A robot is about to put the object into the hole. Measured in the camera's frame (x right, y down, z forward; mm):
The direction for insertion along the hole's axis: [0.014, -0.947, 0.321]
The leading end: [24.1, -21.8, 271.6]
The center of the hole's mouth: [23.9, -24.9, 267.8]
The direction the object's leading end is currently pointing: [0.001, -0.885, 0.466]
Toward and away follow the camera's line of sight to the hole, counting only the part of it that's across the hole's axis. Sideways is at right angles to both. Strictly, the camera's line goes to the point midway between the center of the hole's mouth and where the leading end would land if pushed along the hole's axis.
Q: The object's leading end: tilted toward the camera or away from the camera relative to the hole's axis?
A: Away
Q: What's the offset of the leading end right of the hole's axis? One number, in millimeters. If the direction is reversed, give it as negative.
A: 0
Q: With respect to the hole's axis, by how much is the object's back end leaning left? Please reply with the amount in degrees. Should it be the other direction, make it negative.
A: -2
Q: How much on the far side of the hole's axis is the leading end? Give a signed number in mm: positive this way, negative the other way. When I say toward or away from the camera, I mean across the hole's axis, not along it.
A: 5
